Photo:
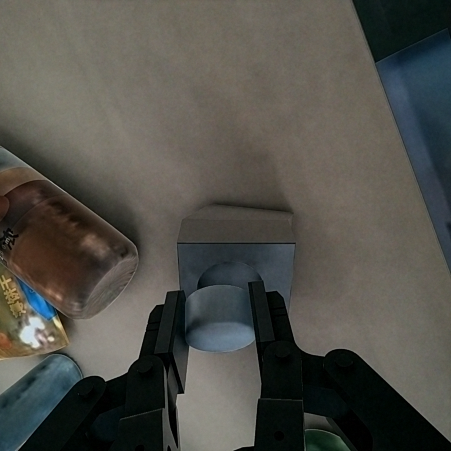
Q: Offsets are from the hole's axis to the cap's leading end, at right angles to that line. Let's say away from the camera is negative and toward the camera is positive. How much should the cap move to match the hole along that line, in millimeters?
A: -10 mm
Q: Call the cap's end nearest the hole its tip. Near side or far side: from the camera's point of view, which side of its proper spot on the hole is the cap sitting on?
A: Near side
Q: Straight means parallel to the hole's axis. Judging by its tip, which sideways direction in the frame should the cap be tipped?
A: Right
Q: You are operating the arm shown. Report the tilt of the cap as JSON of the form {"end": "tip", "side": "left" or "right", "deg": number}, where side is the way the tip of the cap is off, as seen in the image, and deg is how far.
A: {"end": "tip", "side": "left", "deg": 4}
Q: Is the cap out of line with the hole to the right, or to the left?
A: left
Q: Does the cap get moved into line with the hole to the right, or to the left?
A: right
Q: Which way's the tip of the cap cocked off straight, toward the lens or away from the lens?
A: Toward
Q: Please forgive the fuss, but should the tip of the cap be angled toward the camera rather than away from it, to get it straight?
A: No
